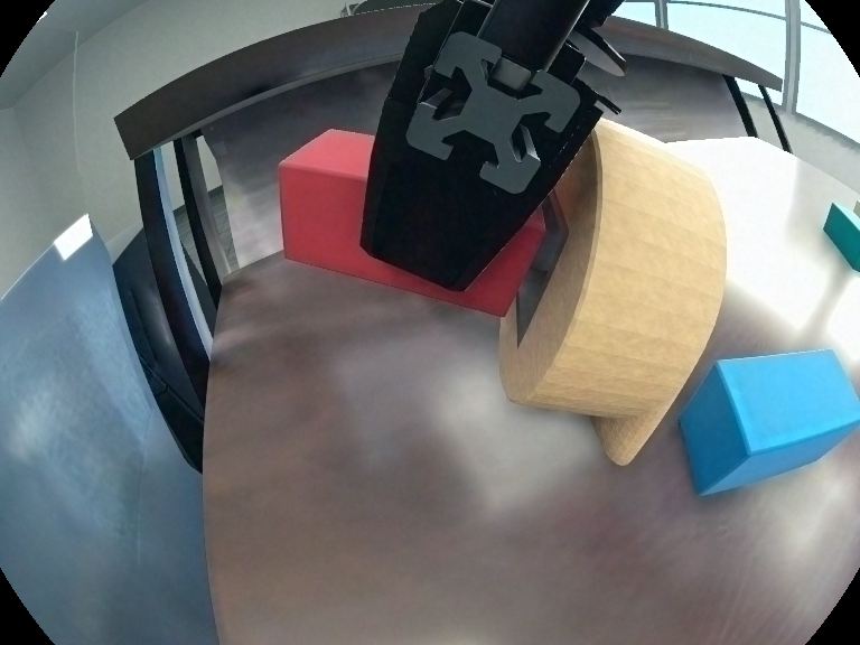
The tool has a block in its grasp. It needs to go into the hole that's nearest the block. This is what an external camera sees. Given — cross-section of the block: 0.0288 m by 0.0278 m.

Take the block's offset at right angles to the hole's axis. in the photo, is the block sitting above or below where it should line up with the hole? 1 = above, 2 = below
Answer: 1
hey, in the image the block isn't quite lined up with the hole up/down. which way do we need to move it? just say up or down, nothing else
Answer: down
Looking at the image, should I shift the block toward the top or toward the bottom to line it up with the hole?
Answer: Shift it toward the bottom of the image.
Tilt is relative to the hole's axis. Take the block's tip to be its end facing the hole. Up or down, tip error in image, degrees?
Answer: Down 5°
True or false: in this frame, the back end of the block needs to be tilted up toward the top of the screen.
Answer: False
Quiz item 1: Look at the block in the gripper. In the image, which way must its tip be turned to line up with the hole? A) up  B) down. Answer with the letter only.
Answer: A
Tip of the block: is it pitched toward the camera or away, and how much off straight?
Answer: Away, 2°
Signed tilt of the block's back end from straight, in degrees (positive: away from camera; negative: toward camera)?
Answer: -2°
